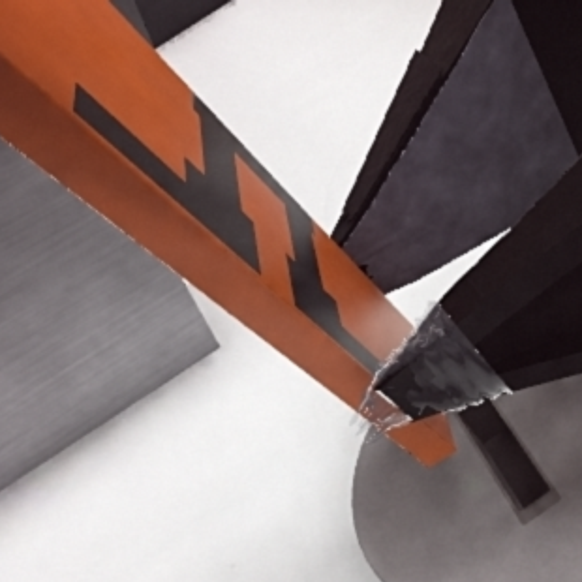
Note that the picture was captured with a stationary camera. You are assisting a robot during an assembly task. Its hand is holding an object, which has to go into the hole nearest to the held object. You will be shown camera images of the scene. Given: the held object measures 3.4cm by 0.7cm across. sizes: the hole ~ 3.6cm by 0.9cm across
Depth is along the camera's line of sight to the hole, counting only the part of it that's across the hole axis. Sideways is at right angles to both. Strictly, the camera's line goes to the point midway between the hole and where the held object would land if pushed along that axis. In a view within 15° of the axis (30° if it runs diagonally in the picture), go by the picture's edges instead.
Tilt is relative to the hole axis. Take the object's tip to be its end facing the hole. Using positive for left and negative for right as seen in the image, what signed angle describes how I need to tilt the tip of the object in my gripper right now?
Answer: 4.5°
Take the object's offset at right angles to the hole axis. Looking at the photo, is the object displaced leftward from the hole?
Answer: Yes
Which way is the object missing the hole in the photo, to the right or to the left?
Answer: It's missing it to the left.
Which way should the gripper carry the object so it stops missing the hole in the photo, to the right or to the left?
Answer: It should carry it to the right.
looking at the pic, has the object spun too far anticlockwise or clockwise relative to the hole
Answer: clockwise
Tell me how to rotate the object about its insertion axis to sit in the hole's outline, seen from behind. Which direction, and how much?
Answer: Counterclockwise, 10.9 degrees
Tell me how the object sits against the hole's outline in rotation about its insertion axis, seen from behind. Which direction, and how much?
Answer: Clockwise, 10.9 degrees
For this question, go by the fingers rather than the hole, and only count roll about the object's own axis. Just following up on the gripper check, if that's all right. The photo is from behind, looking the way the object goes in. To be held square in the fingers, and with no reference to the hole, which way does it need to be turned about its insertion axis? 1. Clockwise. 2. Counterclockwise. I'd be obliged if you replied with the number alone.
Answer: 2
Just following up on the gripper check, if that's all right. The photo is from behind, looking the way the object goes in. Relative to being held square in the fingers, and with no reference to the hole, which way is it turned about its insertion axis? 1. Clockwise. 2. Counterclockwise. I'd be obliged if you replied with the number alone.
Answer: 1
